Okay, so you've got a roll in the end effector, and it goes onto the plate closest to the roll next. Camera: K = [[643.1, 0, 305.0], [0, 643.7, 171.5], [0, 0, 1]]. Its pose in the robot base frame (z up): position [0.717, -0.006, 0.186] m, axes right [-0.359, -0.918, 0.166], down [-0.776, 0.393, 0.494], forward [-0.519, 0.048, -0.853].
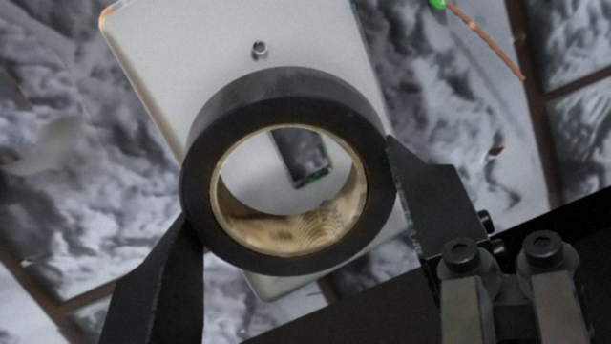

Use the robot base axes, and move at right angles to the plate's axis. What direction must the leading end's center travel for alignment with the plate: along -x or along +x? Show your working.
Move right ≈ 1.9 mm, along [-0.13, -0.99, 0.00]
Move farther from the camera ≈ 4.7 mm, along [-0.99, 0.13, 0.00]
x: 1.9 × -0.13 + 4.7 × -0.99 = -4.9 mm
Answer: -x
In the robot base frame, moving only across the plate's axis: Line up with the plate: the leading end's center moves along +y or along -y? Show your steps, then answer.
Move right ≈ 1.9 mm, along [-0.13, -0.99, 0.00]
Move farther from the camera ≈ 4.7 mm, along [-0.99, 0.13, 0.00]
y: 1.9 × -0.99 + 4.7 × 0.13 = -1.3 mm
Answer: -y
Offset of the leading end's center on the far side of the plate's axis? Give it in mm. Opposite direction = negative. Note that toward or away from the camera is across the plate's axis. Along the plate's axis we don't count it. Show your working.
Leading end at (286, 159), plate at (286, 138)
Gap along the axis ≈ 20.8 mm
Pushed straight on, it lands at (277, 127)
Its miss has a component of 13.1 px closer to the camera
Scale that way ≈ 2.82 px/mm
Offset = 13.1 / 2.82 = 4.6 mm
Answer: -4.6
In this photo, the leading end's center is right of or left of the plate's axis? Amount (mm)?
1.9 mm left
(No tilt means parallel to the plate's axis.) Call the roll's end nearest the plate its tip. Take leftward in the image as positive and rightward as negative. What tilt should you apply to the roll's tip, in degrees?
7°
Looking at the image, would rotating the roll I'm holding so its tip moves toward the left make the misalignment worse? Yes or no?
No
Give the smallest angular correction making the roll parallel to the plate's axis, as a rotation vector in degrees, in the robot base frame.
[7, 0, 0]
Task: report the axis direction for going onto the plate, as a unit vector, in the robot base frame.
[0.00, 0.00, -1.00]
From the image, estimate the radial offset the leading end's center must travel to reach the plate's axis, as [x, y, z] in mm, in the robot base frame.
[-4.9, -1.3, 0.0]
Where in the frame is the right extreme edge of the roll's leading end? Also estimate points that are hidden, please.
(385, 135)
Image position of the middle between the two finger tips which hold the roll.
(289, 177)
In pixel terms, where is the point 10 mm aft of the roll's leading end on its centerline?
(287, 178)
